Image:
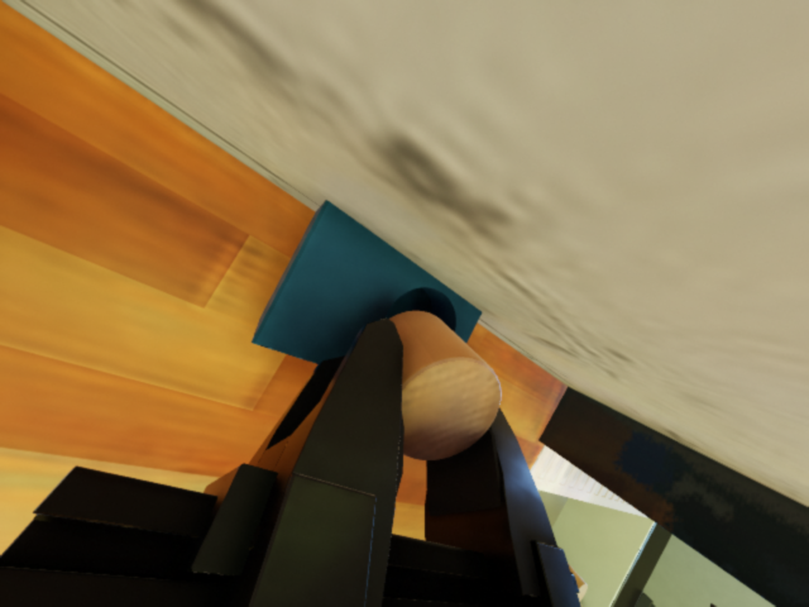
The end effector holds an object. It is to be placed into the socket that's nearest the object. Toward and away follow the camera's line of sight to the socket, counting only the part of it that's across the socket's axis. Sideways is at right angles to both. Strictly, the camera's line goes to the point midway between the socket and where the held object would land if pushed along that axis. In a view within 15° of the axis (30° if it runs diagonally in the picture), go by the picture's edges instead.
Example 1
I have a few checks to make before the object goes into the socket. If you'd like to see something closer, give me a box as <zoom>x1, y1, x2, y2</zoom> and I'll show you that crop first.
<zoom>330, 240, 530, 440</zoom>
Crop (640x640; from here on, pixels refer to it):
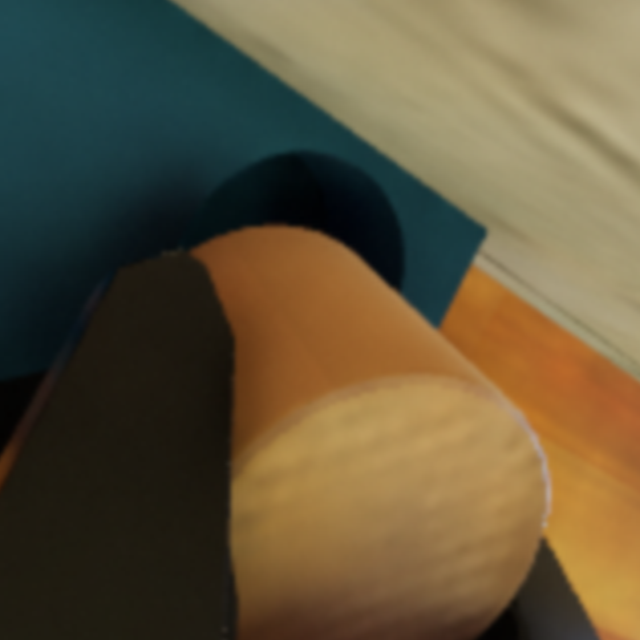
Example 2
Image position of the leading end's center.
(258, 353)
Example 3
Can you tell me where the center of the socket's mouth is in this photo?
(293, 282)
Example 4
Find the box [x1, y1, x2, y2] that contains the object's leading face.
[120, 224, 386, 471]
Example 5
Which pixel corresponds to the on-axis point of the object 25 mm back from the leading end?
(354, 515)
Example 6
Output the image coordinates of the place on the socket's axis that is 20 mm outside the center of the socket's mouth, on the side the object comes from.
(399, 348)
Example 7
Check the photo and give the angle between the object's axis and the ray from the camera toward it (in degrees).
34°
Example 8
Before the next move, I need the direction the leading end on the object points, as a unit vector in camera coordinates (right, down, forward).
[-0.27, -0.32, 0.91]
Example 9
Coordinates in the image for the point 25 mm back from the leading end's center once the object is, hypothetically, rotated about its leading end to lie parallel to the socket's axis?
(401, 475)
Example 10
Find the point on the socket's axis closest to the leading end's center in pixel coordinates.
(318, 297)
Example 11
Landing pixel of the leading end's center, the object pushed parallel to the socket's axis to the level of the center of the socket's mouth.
(236, 335)
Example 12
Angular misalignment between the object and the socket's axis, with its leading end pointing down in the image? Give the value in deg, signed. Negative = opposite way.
-10
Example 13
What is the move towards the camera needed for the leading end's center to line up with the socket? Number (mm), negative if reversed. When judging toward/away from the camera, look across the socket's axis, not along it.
-2.1
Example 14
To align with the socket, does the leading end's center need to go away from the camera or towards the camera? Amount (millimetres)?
away, 2.1 mm
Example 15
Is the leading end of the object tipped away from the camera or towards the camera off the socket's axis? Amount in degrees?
away, 3°
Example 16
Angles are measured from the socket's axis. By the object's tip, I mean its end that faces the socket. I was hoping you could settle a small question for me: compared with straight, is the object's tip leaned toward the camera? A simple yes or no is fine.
No
